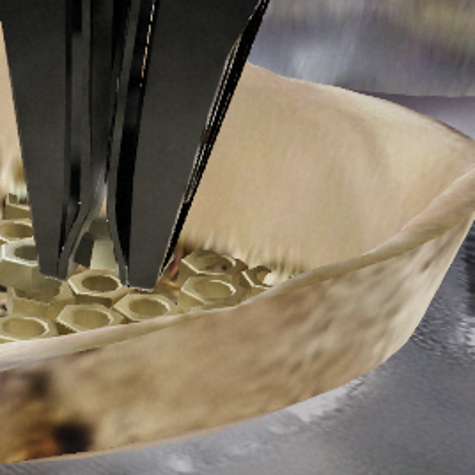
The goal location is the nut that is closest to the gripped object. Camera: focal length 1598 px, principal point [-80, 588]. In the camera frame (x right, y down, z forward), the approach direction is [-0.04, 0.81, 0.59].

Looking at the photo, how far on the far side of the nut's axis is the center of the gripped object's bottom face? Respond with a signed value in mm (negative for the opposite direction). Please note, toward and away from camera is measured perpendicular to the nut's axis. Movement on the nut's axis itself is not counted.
-0.3
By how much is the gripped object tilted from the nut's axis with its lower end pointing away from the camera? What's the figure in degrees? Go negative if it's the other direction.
-3
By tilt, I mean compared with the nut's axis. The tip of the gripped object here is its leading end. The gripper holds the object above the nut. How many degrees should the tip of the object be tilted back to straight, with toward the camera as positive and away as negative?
-3°
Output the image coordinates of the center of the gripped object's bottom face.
[97, 257]
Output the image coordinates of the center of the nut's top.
[90, 317]
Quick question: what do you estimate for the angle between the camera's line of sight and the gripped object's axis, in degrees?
69°
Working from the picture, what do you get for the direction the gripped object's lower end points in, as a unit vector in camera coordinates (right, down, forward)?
[-0.09, 0.83, 0.55]
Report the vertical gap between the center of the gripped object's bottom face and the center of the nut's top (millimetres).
8.2 mm
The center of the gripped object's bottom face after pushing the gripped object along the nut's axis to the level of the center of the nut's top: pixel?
[91, 318]
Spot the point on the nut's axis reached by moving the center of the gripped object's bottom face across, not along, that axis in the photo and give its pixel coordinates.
[97, 256]
